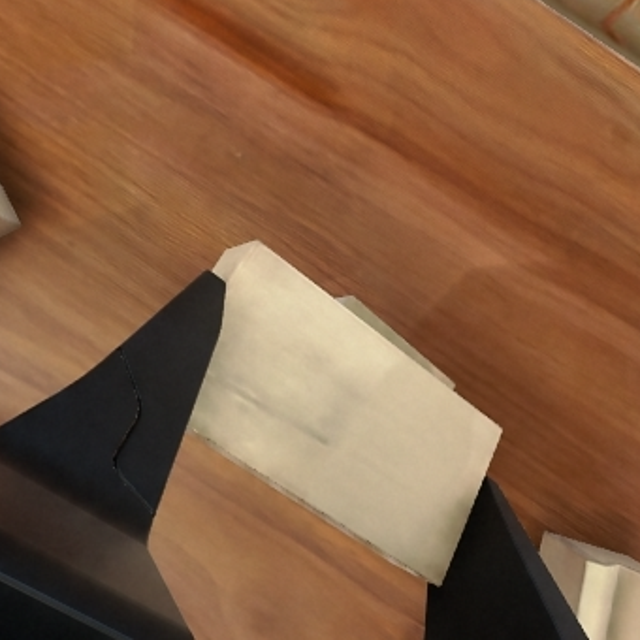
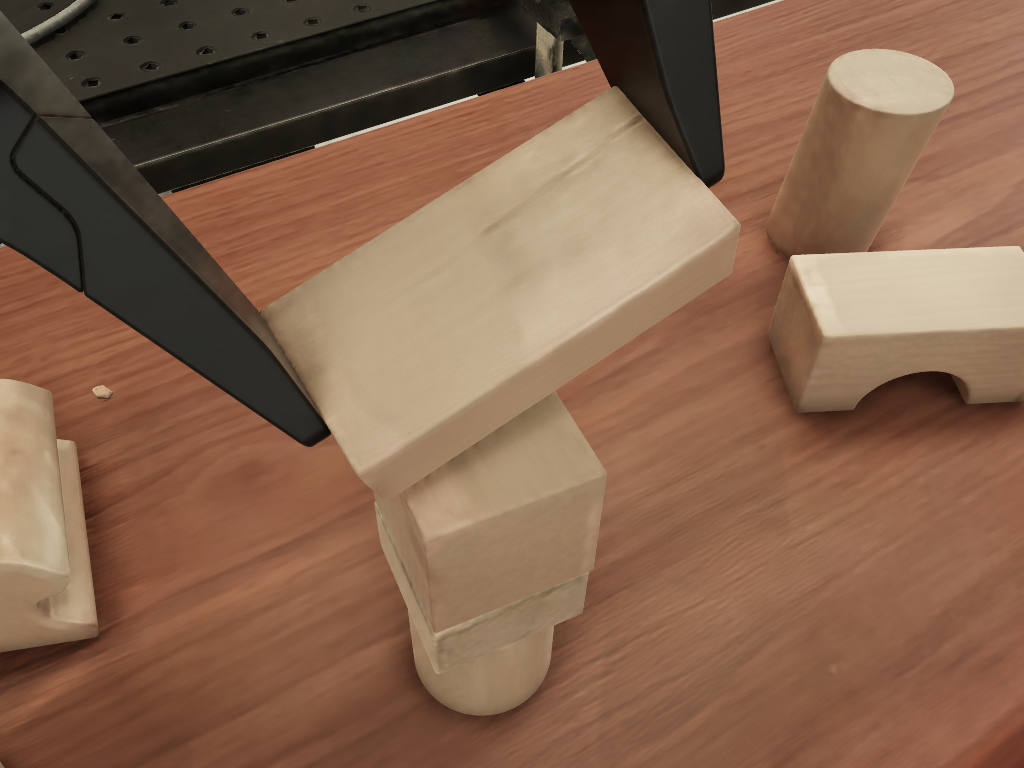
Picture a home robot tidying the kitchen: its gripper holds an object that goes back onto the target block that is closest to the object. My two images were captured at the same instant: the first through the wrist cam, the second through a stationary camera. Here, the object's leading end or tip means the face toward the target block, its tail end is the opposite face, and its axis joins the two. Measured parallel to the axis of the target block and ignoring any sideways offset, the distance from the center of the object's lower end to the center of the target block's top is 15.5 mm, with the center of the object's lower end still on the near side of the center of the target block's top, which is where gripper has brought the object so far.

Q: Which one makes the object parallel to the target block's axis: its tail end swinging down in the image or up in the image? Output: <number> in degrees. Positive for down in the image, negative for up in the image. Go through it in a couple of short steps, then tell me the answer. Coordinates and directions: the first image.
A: Leading end at [311, 409]
10 mm back along its center line: [338, 415]
If it were straight, that would be at [317, 417]
The difference has a component of 0.9 px up in the image
At about 6.18 px/mm, that's 0.9 / 6.18 = 0.1 mm
Its tail end leans asin(0.1 / 10) = 1° that way, so its leading end points down in the image
=> +1
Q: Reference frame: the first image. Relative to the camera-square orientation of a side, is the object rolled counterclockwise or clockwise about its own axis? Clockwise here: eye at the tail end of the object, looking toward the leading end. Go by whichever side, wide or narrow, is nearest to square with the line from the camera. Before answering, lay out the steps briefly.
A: Across its leading end, its midline runs from [270, 486] to [348, 340]
Square to the camera, that would run from [293, 495] to [328, 330]
So it's rolled about 19° clockwise
=> Clockwise
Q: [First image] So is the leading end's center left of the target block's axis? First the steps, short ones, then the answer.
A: Leading end at [311, 409], target block at [359, 395]
Gap along the axis ≈ 15.5 mm
Pushed straight on, it lands at [305, 399]
Its miss has a component of 54.7 px left
Scale that way ≈ 4.82 px/mm
Offset = 54.7 / 4.82 = 11.3 mm
=> Yes
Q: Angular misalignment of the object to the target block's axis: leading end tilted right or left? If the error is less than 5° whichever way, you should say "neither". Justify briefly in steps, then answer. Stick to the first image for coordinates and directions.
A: Leading end at [311, 409]
10 mm back along its center line: [338, 415]
If it were straight, that would be at [317, 417]
The difference has a component of 22.4 px right
At about 5.88 px/mm, that's 22.4 / 5.88 = 3.8 mm
Its tail end leans asin(3.8 / 10) = 22° that way, so its leading end points left
=> Left
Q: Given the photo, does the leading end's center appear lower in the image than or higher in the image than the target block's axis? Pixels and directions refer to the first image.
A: Lower
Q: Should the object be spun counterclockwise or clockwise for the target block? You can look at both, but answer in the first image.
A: Clockwise
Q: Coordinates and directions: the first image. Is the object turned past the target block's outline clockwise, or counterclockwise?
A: counterclockwise
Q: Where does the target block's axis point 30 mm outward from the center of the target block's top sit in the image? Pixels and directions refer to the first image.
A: [388, 415]
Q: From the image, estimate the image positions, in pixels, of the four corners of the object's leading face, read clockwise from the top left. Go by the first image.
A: [226, 248], [455, 421], [393, 564], [127, 395]
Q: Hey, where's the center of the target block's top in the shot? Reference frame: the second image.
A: [479, 432]
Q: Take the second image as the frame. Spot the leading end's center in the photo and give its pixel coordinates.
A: [508, 312]
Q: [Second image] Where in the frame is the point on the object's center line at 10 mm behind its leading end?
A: [498, 282]
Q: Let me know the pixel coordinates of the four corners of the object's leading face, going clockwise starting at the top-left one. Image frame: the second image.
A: [292, 349], [618, 141], [733, 273], [385, 504]
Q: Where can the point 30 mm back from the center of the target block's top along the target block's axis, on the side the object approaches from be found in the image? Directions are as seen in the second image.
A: [477, 289]
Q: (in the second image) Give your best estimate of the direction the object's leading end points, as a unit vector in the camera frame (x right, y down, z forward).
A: [0.14, 0.35, 0.93]
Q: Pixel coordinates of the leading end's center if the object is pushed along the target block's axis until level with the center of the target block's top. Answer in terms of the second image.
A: [507, 381]
